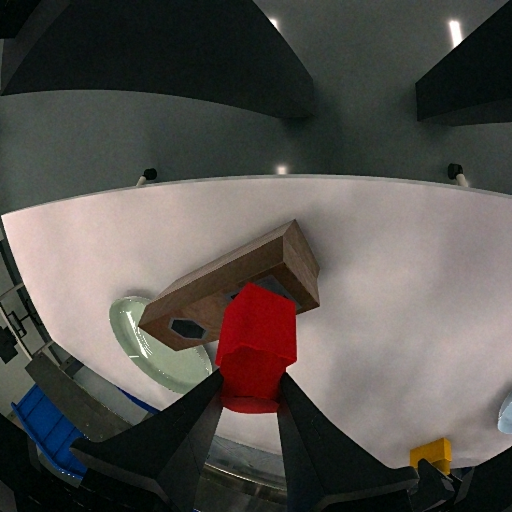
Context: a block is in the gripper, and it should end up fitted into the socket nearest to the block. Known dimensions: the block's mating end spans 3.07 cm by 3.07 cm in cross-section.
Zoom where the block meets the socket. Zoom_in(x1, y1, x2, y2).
zoom_in(120, 170, 410, 460)
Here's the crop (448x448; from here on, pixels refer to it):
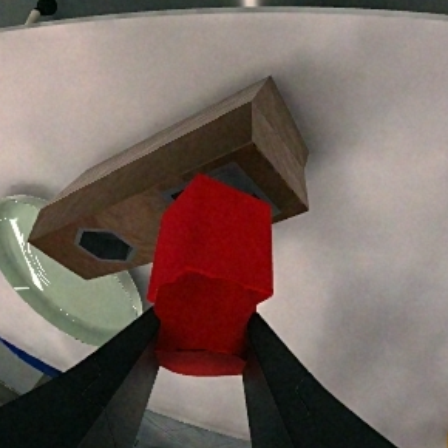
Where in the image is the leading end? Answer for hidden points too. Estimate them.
x=214, y=211
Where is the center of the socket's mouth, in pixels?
x=221, y=204
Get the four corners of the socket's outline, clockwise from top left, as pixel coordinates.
x=169, y=195, x=232, y=168, x=271, y=211, x=212, y=232
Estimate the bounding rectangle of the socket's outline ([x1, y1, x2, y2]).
[169, 168, 271, 232]
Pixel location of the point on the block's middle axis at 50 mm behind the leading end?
x=203, y=338
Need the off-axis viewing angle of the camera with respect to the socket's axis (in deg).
51°
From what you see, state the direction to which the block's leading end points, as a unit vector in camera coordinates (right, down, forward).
[0.07, -0.65, 0.76]
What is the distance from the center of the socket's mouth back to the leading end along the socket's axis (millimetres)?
13.8 mm
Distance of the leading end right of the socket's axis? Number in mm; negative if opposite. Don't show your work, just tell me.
-2.4
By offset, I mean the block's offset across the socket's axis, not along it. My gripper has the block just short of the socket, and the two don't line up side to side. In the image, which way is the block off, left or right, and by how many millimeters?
Left, 2.4 mm
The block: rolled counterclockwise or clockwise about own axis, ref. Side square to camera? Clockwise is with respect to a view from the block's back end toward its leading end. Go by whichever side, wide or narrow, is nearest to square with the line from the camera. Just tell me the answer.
Clockwise
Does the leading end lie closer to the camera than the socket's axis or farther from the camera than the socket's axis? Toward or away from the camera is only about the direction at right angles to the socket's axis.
Closer
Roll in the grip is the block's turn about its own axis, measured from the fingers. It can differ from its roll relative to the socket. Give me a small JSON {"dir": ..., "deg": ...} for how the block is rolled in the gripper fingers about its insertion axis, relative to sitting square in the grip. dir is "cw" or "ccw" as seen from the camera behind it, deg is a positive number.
{"dir": "cw", "deg": 29}
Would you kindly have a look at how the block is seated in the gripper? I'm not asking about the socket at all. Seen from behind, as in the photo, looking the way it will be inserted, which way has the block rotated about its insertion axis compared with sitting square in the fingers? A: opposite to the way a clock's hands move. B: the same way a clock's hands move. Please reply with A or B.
B
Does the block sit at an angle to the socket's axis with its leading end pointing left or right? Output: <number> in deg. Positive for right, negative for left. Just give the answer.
0
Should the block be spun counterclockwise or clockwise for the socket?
Clockwise
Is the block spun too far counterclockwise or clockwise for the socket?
Counterclockwise
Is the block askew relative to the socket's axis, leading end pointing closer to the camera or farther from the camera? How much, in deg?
0°
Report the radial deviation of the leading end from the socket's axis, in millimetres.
13.0 mm
